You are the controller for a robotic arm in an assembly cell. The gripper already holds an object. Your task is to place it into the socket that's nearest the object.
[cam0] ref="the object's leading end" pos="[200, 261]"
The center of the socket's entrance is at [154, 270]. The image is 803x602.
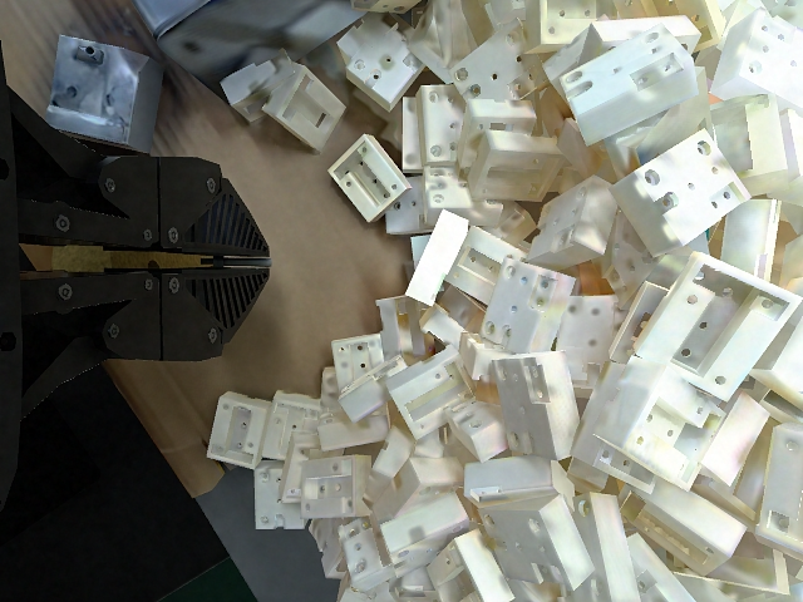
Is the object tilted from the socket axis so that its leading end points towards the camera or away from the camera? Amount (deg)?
Towards, 19°
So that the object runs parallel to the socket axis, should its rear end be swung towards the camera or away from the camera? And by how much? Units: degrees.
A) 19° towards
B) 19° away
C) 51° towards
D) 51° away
A
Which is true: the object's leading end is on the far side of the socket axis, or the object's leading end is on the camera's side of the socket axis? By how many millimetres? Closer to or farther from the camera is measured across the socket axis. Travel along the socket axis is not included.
Camera's side, 3.6 mm
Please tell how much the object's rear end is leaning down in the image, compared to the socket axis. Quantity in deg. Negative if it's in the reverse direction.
12
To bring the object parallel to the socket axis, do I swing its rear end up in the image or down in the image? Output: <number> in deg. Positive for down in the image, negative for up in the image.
-12
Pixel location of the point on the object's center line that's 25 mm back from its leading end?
[263, 262]
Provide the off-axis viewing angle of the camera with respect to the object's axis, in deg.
84°
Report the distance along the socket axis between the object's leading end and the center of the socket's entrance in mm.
22.0 mm
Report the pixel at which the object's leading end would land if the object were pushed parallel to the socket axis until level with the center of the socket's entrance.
[149, 269]
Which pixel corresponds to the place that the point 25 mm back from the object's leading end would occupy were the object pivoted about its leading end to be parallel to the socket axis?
[259, 251]
